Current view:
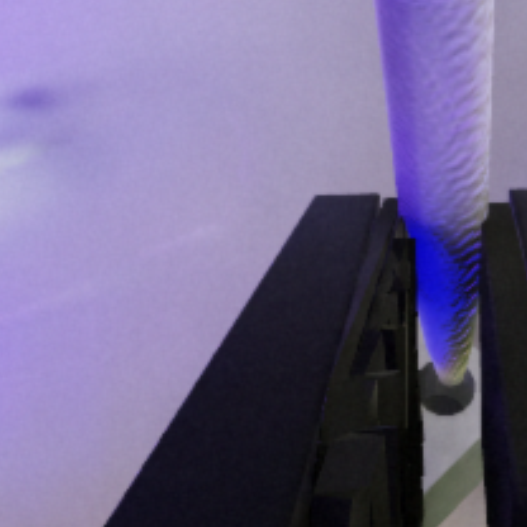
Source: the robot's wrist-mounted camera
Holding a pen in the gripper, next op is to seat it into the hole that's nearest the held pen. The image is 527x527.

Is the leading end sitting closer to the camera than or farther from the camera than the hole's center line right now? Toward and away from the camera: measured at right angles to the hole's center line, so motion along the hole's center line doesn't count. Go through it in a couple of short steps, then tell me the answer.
Leading end at (450, 376), hole at (444, 386)
Gap along the axis ≈ 16.6 mm
Pushed straight in, it lands at (444, 418)
Its miss has a component of 31.2 px closer to the camera
Scale that way ≈ 6.48 px/mm
Offset = 31.2 / 6.48 = 4.8 mm
So: closer
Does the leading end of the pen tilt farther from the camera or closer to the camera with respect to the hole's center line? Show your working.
Leading end at (450, 376)
50 mm back along its center line: (439, 85)
If it were straight, that would be at (490, 126)
The difference has a component of 36.7 px farther from the camera
At about 10.48 px/mm, that's 36.7 / 10.48 = 3.5 mm
Its back end leans asin(3.5 / 50) = 4° that way, so its leading end points closer to the camera
So: closer
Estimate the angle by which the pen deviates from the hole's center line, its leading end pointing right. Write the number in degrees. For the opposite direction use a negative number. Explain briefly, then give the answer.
Leading end at (450, 376)
50 mm back along its center line: (439, 85)
If it were straight, that would be at (490, 126)
The difference has a component of 57.1 px left
At about 13.4 px/mm, that's 57.1 / 13.4 = 4.3 mm
Its back end leans asin(4.3 / 50) = 5° that way, so its leading end points right
So: 5
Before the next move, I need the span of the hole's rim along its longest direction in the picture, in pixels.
61 px
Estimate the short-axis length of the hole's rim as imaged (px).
57 px
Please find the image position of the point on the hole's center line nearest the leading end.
(451, 341)
